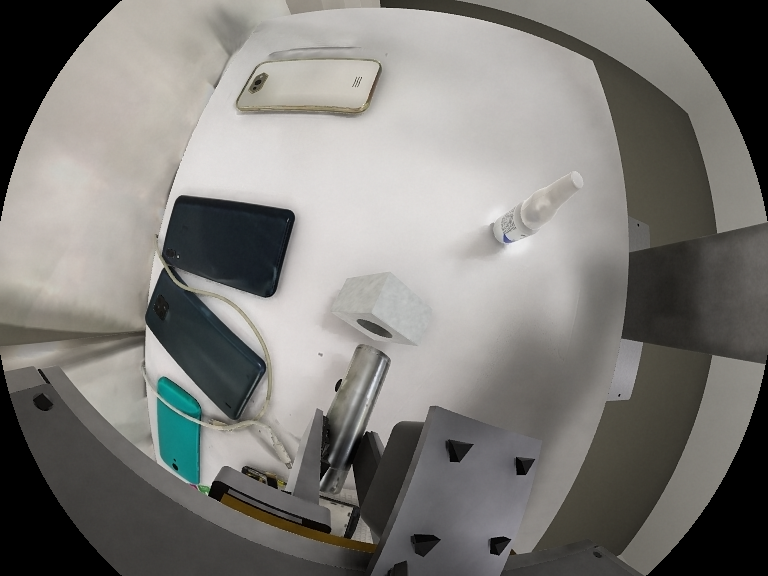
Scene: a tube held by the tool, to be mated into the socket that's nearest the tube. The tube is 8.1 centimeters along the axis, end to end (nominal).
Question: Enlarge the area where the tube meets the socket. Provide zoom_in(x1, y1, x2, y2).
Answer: zoom_in(270, 250, 500, 480)
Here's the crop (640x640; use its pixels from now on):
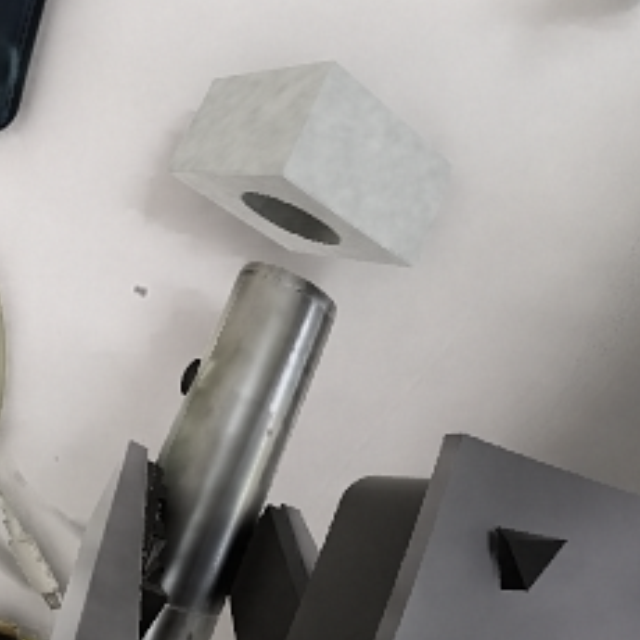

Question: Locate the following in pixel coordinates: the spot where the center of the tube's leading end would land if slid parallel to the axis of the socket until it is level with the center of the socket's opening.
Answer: (317, 228)

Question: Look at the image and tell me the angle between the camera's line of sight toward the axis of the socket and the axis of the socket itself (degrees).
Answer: 76

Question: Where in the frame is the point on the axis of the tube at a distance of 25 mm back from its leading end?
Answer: (243, 398)

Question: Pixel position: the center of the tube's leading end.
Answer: (290, 290)

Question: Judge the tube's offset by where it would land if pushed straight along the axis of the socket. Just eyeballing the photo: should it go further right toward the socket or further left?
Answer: It should go further left.

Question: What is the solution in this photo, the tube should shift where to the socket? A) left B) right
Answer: A

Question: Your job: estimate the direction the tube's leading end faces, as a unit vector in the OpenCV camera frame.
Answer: [0.36, -0.76, 0.54]

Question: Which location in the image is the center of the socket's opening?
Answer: (291, 219)

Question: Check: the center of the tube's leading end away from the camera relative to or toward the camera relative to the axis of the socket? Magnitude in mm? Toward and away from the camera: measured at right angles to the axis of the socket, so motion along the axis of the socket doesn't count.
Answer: Hard to tell from this view: probably between 6.0 mm toward and 5.0 mm away. I'd look again from closer, or from another side.

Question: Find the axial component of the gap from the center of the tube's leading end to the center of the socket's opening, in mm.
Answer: 14.4

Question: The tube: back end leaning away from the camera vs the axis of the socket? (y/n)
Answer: No
